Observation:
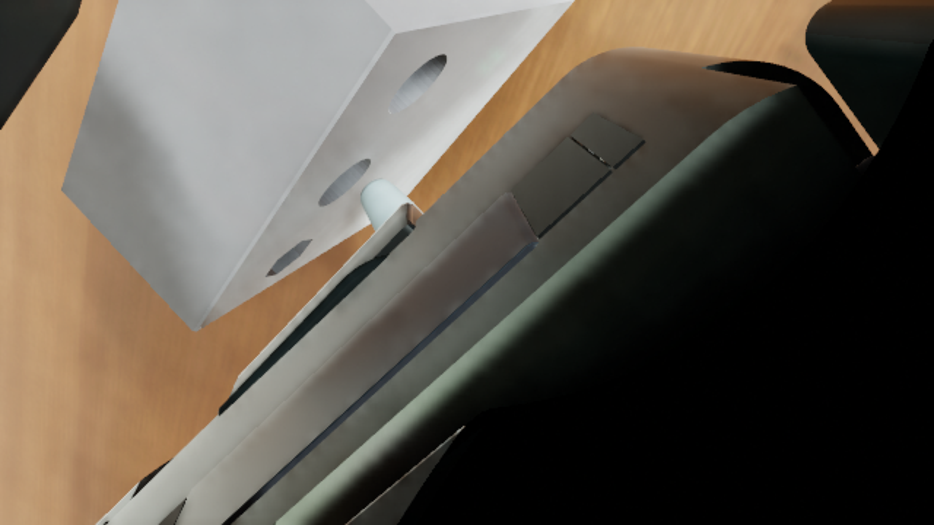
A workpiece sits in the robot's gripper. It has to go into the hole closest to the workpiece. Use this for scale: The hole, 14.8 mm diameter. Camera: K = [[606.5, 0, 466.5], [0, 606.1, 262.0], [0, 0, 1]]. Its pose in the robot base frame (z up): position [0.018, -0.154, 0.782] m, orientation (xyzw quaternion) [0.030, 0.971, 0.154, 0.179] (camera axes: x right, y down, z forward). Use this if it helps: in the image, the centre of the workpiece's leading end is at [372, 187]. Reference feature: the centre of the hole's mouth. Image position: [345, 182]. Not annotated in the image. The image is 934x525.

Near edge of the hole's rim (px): [338, 176]
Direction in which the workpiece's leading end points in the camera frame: [-0.59, -0.74, 0.33]
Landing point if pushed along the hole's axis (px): [359, 174]
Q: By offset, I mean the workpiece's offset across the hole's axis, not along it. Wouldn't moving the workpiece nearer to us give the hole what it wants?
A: Yes
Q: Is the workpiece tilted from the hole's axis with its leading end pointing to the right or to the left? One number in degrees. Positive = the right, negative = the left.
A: 5
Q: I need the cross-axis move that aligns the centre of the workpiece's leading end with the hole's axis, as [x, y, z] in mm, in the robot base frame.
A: [1.0, 0.8, 4.9]
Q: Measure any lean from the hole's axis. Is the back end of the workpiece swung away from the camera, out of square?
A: No
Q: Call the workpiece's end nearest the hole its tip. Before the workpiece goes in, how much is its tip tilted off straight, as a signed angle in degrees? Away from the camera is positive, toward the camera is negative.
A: +19°
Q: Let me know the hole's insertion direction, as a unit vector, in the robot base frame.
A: [0.64, -0.77, 0.00]
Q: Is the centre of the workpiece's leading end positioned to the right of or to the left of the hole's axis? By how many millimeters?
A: 4 mm right
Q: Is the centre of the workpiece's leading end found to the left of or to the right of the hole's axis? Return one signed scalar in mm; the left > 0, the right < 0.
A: -4
